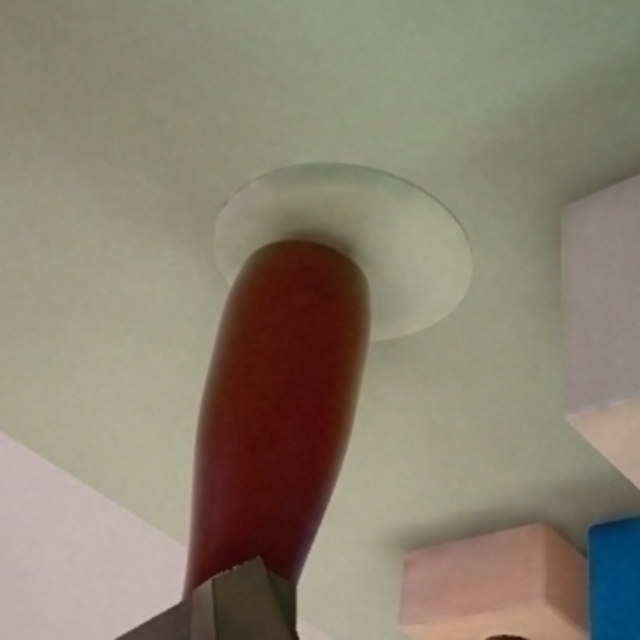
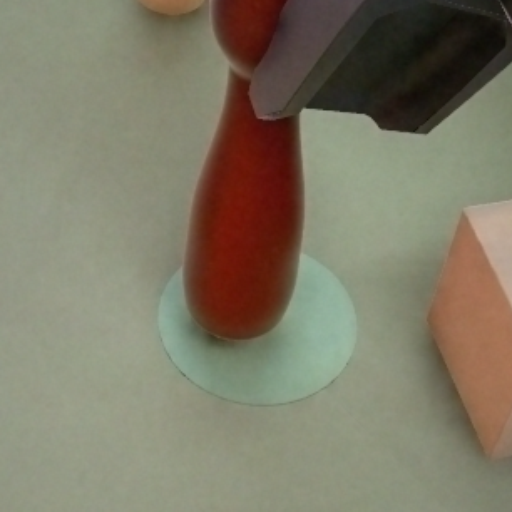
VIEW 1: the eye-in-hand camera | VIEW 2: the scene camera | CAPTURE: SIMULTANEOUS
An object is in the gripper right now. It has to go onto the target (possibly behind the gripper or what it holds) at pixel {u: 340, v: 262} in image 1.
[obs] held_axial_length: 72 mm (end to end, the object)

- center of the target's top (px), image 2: (258, 318)
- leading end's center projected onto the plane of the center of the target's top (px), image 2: (234, 313)
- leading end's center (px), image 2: (235, 302)
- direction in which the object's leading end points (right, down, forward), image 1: [0.18, -0.74, 0.65]
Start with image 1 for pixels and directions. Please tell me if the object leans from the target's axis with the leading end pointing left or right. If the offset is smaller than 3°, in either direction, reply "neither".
neither
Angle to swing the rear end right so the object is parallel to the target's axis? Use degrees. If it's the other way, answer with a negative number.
1
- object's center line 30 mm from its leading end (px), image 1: (262, 480)
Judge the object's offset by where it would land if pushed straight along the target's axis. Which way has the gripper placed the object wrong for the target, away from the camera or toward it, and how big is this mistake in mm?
Away from the camera, 1.5 mm.
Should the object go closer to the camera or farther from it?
Closer
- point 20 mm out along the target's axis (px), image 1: (319, 388)
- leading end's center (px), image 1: (305, 282)
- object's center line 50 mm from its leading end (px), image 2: (265, 78)
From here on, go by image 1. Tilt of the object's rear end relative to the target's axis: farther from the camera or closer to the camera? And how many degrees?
closer, 1°
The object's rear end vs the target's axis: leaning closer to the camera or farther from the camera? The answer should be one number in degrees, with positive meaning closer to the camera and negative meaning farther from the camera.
1
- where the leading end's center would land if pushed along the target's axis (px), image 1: (309, 264)
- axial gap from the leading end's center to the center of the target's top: 3.1 mm
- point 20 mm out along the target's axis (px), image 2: (271, 243)
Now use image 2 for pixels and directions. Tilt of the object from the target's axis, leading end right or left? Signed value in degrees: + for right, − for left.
0
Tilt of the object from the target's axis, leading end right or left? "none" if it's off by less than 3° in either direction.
none
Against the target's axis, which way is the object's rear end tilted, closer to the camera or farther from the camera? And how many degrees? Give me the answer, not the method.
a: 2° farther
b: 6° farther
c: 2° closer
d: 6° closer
a
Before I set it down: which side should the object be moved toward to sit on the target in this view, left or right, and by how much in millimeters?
Right, 4.2 millimeters
